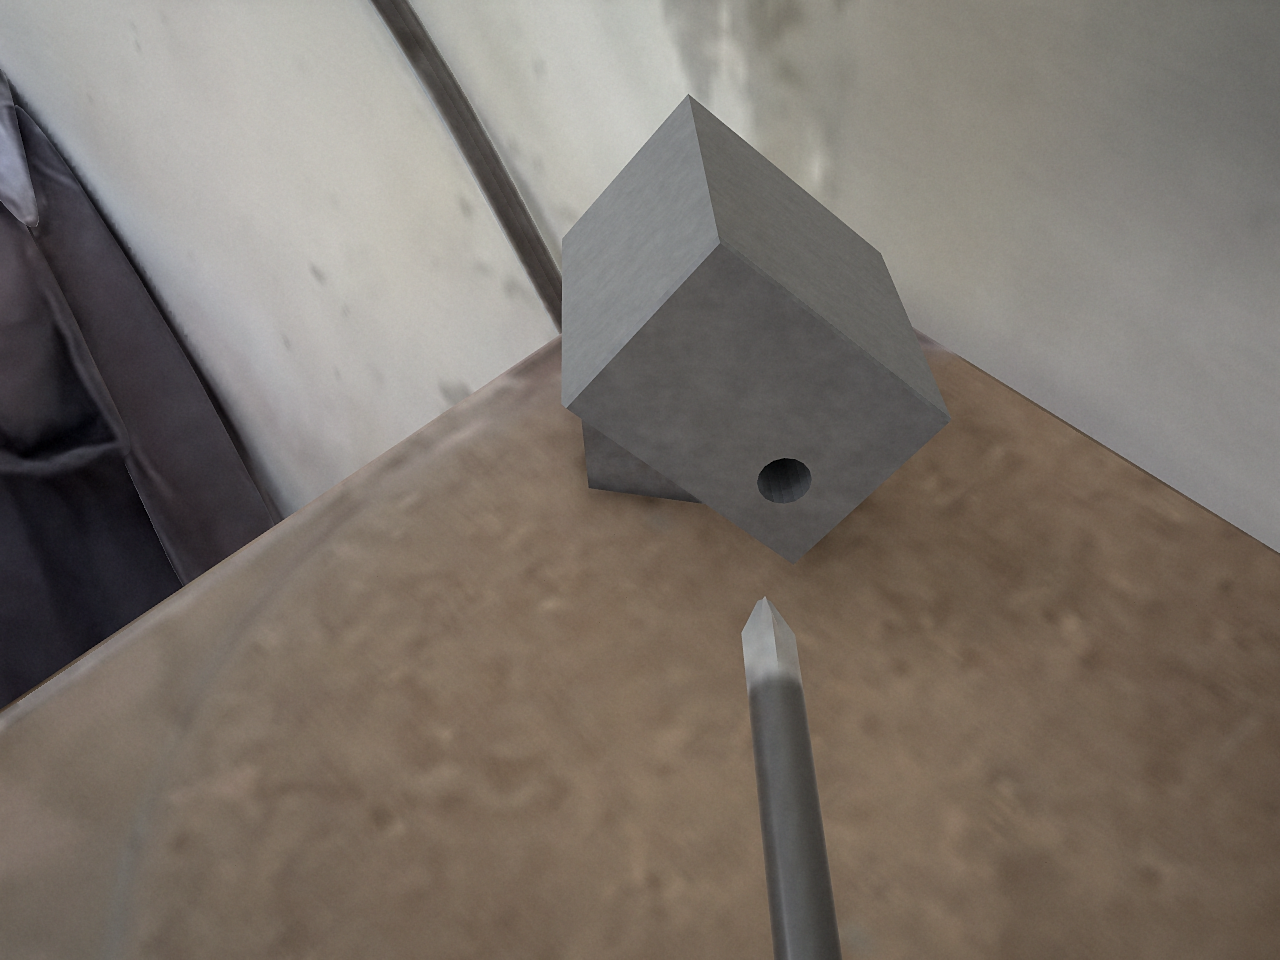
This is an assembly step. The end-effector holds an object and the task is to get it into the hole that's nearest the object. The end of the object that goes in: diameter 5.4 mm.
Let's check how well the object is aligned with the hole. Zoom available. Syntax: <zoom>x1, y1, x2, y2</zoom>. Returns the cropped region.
<zoom>500, 250, 1110, 860</zoom>
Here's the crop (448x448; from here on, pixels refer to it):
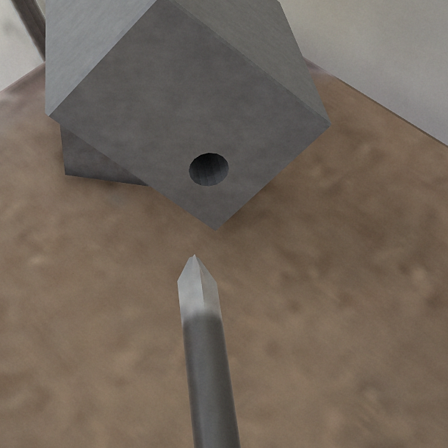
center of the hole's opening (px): (208, 169)
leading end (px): (194, 257)
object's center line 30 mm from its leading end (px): (214, 425)
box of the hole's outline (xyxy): [188, 152, 229, 186]
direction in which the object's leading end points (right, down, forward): [-0.01, -0.59, 0.81]
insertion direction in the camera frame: [-0.04, -0.55, 0.83]
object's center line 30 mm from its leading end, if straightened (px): (223, 418)
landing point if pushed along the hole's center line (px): (174, 153)

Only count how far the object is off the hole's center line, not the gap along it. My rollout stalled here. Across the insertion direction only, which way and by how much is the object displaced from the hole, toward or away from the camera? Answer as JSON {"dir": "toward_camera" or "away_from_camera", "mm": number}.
{"dir": "toward_camera", "mm": 4.5}

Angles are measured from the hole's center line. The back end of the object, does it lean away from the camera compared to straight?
Yes
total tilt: 3°
